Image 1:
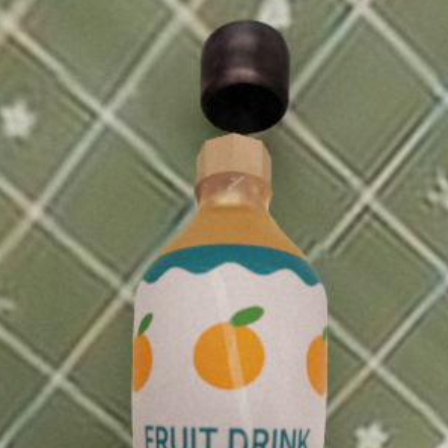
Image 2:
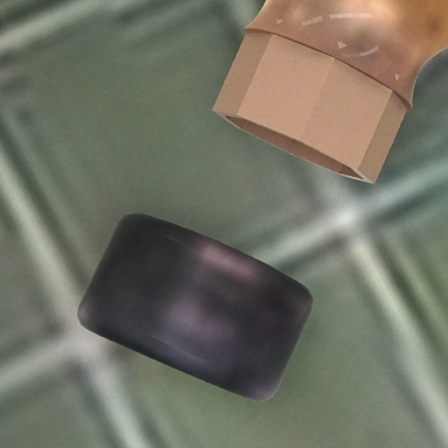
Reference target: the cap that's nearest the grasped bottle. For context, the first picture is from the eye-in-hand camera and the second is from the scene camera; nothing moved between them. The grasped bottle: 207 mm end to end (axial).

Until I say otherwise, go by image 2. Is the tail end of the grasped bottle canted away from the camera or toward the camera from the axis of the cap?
Toward
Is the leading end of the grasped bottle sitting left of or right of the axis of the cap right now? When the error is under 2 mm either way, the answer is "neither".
Right
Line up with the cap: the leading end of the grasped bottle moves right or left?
Left
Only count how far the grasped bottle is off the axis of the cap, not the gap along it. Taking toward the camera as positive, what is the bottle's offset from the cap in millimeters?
4.7 mm
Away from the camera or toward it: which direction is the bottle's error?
Toward the camera.
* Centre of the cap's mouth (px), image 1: (244, 110)
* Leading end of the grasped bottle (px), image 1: (233, 158)
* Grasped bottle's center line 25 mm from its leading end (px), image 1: (232, 234)
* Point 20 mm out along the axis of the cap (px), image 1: (243, 174)
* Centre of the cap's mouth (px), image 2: (221, 252)
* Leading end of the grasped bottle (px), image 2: (293, 148)
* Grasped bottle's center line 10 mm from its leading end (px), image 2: (322, 83)
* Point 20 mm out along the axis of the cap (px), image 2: (277, 126)
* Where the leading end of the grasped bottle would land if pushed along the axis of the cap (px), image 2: (243, 259)
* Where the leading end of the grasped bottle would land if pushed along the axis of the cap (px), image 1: (235, 101)
